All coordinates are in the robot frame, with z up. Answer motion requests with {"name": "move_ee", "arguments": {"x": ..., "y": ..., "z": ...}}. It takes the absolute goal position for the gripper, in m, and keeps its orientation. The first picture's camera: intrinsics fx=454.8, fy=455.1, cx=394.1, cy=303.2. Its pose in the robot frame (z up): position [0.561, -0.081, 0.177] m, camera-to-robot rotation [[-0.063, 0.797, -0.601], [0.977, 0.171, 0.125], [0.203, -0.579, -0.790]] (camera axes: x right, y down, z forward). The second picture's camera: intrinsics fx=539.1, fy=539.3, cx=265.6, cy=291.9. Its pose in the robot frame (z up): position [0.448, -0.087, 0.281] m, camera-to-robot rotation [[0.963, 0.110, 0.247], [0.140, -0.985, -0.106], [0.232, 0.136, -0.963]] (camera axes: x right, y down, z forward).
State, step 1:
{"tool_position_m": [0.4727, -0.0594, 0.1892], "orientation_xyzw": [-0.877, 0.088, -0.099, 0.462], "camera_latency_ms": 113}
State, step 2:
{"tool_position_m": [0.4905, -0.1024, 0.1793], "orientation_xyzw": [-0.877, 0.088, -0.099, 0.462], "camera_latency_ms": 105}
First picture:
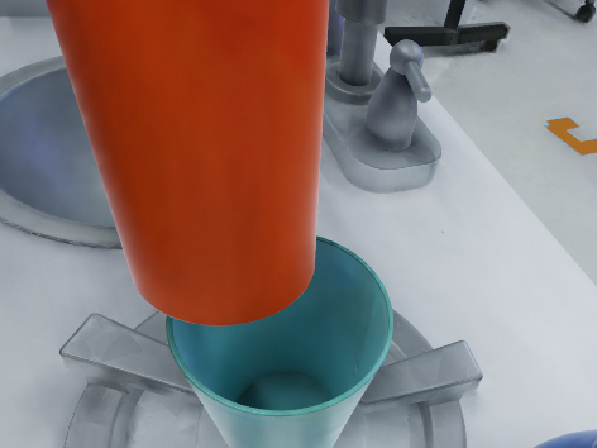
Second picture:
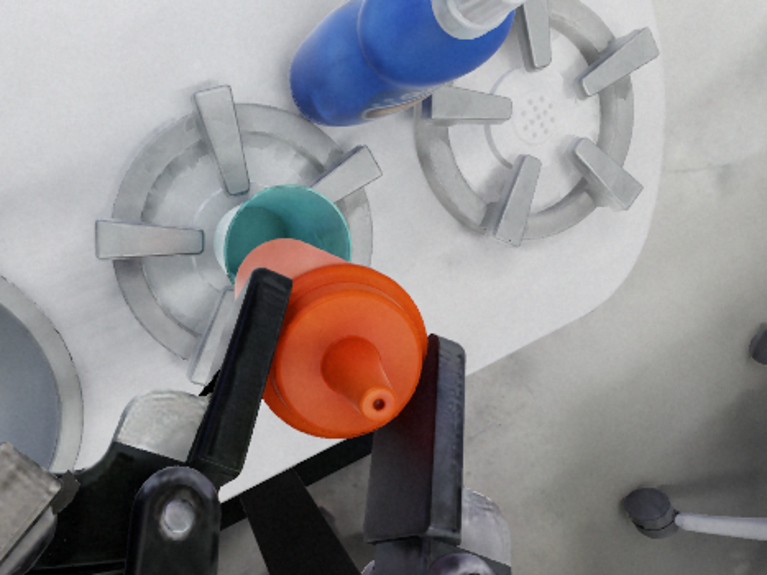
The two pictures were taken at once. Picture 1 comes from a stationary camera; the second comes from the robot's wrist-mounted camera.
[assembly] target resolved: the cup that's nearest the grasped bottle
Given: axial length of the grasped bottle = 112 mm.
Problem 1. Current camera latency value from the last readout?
105 ms

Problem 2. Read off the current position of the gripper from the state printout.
[0.4905, -0.1024, 0.1793]

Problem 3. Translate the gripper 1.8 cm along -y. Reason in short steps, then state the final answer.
Now at [0.4905, -0.1024, 0.1793]
Move by [0.0000, -0.0180, 0.0000]
x: 0.4905 + 0.0000 = 0.4905
y: -0.1024 - 0.0180 = -0.1204
z: 0.1793 + 0.0000 = 0.1793
Final answer: {"name": "move_ee", "arguments": {"x": 0.4905, "y": -0.1204, "z": 0.1793}}

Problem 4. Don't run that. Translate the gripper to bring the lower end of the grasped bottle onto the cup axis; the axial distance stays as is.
{"name": "move_ee", "arguments": {"x": 0.4933, "y": -0.0898, "z": 0.1793}}
